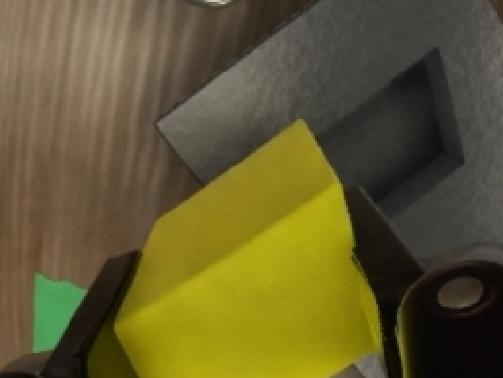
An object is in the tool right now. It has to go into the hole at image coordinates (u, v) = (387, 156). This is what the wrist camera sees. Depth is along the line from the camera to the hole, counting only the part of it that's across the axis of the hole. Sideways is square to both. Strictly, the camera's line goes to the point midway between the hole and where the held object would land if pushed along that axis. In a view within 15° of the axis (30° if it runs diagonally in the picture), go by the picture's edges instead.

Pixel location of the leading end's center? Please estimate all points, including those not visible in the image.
(246, 229)
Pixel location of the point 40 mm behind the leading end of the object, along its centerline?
(245, 344)
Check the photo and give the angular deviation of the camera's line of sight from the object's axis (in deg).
25 degrees
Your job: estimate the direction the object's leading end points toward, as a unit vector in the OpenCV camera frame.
[0.03, -0.19, 0.98]
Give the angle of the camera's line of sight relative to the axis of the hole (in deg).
22 degrees
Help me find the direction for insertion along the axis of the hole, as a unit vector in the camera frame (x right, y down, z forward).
[0.03, -0.16, 0.99]
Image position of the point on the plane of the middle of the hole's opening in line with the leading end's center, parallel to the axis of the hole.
(246, 214)
